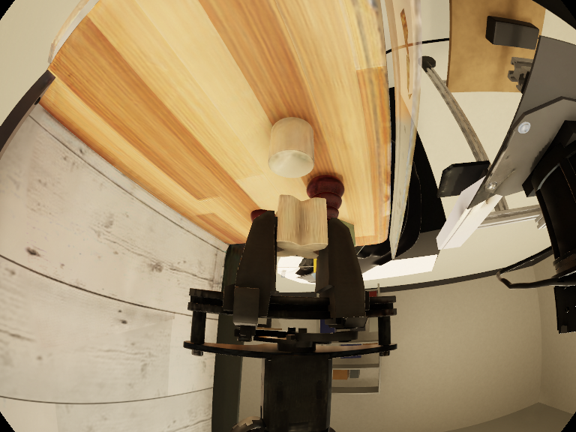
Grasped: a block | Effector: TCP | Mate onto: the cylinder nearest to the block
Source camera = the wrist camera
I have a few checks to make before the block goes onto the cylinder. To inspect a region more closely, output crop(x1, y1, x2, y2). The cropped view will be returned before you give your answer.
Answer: crop(200, 100, 390, 290)
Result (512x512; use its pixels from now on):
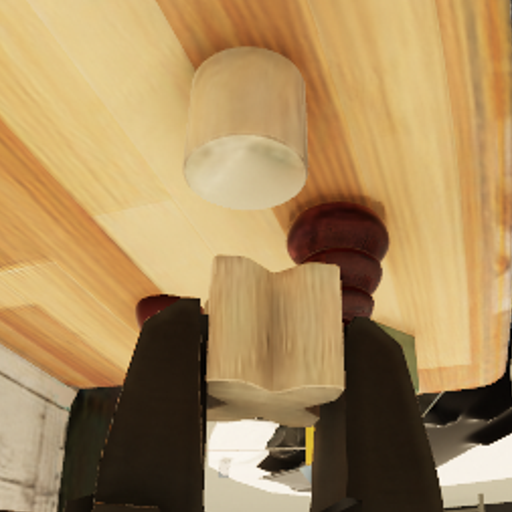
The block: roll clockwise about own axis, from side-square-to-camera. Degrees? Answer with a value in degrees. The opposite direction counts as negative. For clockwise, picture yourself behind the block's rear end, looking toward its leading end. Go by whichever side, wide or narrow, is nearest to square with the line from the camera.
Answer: 9.0
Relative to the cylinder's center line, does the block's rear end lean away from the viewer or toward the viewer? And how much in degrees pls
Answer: Away, 0.3 deg
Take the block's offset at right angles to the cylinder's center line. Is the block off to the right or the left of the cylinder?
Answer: It's off to the right.
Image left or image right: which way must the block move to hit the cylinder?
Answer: Image left
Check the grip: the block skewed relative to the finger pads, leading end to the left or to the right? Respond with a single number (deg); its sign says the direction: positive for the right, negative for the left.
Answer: 0.1
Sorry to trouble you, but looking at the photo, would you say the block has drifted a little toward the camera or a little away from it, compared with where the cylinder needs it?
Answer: toward
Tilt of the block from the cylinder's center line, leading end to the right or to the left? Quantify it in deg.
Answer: Left, 0.4 deg
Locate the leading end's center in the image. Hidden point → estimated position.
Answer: [267, 290]
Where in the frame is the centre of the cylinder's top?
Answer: [245, 175]
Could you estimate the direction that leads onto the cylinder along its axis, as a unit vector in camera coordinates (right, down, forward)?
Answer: [0.04, -0.89, 0.44]
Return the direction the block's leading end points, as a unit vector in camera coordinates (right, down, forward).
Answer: [0.03, -0.90, 0.44]
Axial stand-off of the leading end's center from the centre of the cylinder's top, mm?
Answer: 31.8 mm
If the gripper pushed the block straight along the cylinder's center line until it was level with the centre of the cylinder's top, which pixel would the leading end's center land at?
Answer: [269, 166]
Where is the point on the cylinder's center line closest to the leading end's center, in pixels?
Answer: [240, 297]
